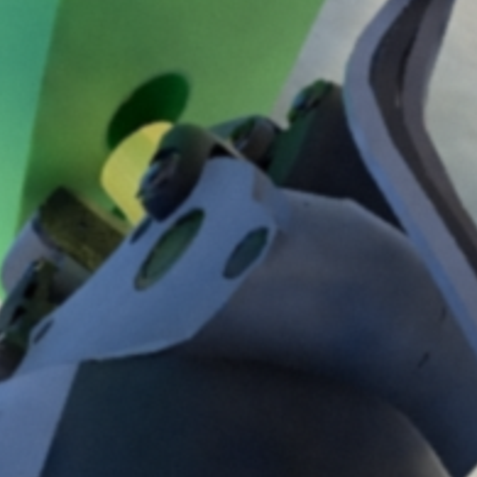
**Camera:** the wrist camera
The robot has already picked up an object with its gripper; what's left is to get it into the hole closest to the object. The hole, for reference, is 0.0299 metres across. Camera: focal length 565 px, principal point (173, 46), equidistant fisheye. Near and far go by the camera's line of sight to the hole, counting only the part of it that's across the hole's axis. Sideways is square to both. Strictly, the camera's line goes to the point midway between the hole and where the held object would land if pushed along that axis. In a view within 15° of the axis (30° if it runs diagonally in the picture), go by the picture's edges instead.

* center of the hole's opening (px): (148, 116)
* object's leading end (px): (140, 158)
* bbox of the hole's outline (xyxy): [106, 73, 188, 155]
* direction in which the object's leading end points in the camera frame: [-0.62, -0.55, 0.56]

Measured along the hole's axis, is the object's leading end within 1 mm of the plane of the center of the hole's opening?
yes
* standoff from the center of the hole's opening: 0.7 mm
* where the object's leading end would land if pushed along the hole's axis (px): (138, 157)

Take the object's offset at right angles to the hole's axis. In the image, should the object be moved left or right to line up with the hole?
Right

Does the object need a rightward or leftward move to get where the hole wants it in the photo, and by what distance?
Rightward, 10.4 mm

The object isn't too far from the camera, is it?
Yes, it is.

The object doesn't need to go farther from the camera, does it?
No, it doesn't.
